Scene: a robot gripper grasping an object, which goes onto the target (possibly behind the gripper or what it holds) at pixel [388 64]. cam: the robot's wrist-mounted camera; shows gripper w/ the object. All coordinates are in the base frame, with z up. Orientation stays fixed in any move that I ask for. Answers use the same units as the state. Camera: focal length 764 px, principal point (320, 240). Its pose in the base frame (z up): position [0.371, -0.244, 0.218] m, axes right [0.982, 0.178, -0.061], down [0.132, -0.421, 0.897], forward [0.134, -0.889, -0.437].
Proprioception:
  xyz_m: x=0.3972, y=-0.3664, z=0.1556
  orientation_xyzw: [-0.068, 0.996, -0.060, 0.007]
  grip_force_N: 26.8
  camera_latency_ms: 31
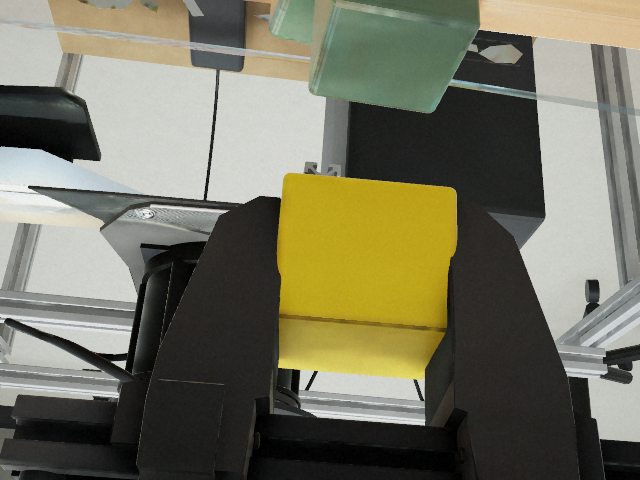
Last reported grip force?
26.8 N

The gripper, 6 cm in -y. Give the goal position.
x=0.3972, y=-0.4264, z=0.1556
